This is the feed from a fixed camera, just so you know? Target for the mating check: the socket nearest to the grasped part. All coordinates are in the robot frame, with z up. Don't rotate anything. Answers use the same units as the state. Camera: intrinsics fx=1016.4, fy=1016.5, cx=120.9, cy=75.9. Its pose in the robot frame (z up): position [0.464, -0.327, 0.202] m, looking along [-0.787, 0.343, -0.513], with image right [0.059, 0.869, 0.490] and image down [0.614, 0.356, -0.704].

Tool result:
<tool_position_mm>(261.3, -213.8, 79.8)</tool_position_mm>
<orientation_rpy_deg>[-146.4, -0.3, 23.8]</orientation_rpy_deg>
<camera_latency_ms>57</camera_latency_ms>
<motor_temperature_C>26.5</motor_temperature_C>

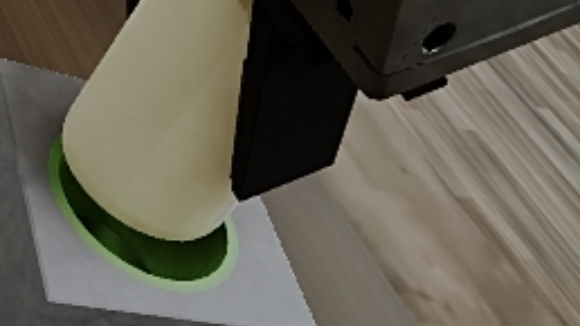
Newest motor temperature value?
26.5 C

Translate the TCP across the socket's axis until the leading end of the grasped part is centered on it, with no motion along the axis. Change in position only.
(9.2, 1.4, 0.0)

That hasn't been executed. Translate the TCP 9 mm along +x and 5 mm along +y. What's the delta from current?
(9.0, 5.0, 0.0)
